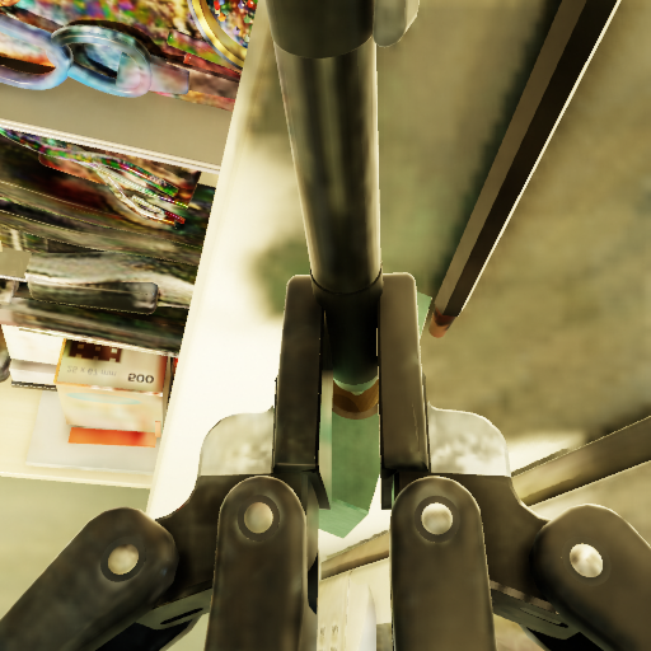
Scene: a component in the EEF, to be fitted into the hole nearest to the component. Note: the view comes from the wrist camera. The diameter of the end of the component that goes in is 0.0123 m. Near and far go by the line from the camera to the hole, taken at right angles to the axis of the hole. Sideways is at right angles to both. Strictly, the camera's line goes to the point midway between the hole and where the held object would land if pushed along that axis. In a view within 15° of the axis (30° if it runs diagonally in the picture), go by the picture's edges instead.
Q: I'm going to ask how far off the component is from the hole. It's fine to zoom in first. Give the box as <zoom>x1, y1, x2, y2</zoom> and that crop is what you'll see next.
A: <zoom>300, 250, 500, 450</zoom>
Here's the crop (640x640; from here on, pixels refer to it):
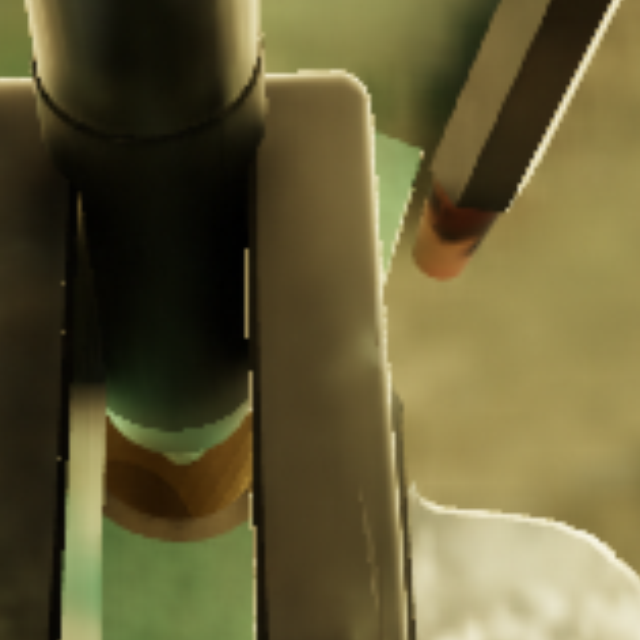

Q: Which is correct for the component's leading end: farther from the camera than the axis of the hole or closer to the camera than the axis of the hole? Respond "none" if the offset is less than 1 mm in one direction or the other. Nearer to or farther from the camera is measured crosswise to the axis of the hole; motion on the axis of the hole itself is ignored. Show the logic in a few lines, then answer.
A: Leading end at [183, 449], hole at [170, 432]
Gap along the axis ≈ 2.7 mm
Pushed straight in, it lands at [175, 464]
Its miss has a component of 25.8 px closer to the camera
Scale that way ≈ 12.53 px/mm
Offset = 25.8 / 12.53 = 2.1 mm
So: Closer

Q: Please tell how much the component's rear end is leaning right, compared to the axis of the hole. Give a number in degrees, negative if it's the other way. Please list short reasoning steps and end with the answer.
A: Leading end at [183, 449]
30 mm back along its center line: [161, 202]
If it were straight, that would be at [298, 240]
The difference has a component of 139.4 px left
At about 17.45 px/mm, that's 139.4 / 17.45 = 8.0 mm
Its rear end leans asin(8.0 / 30) = 15° that way, so its leading end points right
So: -15
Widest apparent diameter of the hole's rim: 188 px
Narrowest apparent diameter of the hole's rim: 166 px
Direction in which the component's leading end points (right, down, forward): [0.09, 0.56, 0.82]
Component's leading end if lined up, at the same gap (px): [178, 416]
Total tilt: 16°
